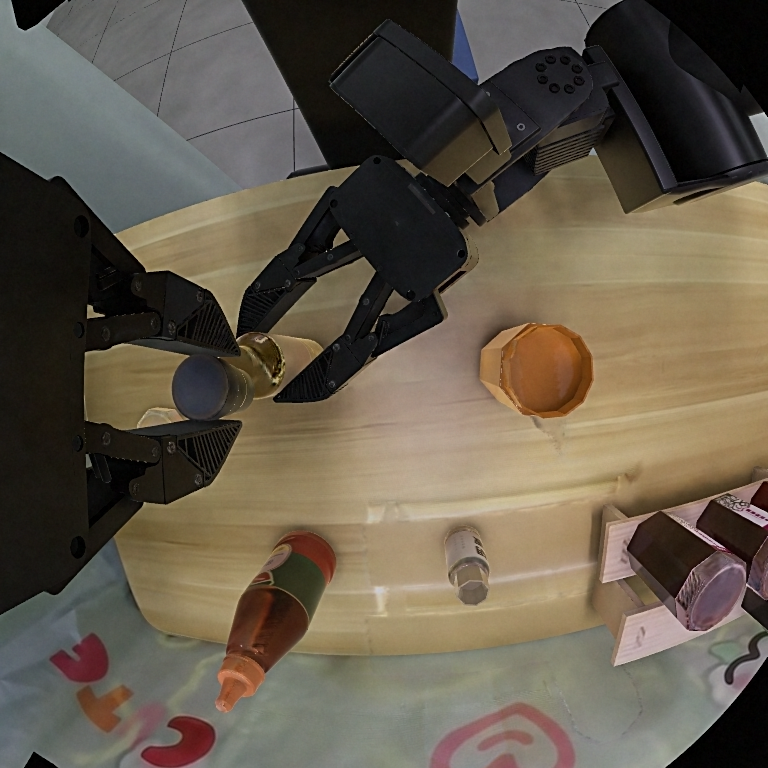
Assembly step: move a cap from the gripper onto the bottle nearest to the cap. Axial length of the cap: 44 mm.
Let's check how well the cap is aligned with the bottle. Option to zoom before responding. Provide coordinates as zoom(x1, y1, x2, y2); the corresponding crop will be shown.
zoom(150, 280, 320, 450)
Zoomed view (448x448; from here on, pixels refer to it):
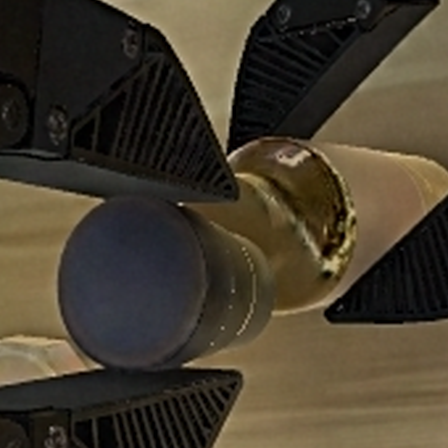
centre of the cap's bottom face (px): x=222, y=292
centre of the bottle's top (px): x=223, y=229
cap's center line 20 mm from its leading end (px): x=184, y=289
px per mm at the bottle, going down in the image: 4.4
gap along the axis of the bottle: 5.0 mm
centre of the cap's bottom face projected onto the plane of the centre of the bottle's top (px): x=232, y=290
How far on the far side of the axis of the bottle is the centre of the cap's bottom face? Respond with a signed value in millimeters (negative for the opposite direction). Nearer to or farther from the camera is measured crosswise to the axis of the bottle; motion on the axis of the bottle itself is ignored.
-0.4
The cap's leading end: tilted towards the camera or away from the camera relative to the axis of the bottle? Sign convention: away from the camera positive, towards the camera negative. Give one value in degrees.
4
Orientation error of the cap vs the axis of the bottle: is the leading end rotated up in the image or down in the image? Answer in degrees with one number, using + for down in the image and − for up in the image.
6
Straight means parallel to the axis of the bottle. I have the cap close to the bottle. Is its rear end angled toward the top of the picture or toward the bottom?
Top
